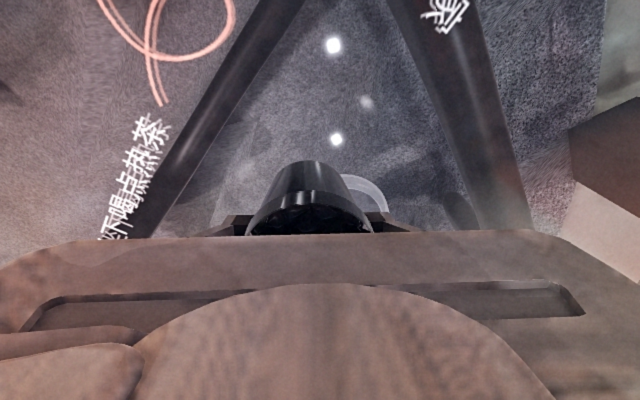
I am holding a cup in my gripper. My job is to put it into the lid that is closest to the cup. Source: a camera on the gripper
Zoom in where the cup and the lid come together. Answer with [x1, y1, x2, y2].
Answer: [180, 50, 470, 340]
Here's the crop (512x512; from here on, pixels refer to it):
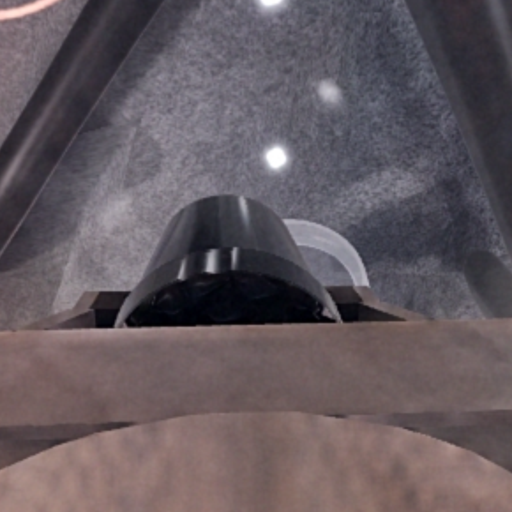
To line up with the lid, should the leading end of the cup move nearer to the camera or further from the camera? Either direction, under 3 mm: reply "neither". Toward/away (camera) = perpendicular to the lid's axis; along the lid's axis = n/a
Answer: Further
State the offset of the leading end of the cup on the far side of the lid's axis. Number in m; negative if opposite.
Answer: -0.0295
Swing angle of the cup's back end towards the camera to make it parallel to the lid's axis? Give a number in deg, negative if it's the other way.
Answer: -1
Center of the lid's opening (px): (286, 308)
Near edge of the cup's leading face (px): (218, 193)
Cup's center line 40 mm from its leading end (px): (228, 318)
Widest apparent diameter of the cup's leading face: 135 px
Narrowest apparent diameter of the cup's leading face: 118 px
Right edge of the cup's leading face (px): (293, 249)
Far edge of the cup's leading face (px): (233, 311)
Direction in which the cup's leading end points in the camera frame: [-0.05, -0.49, 0.87]
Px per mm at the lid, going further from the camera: 2.0
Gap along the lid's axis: 0.0041 m
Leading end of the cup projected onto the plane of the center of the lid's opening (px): (226, 251)
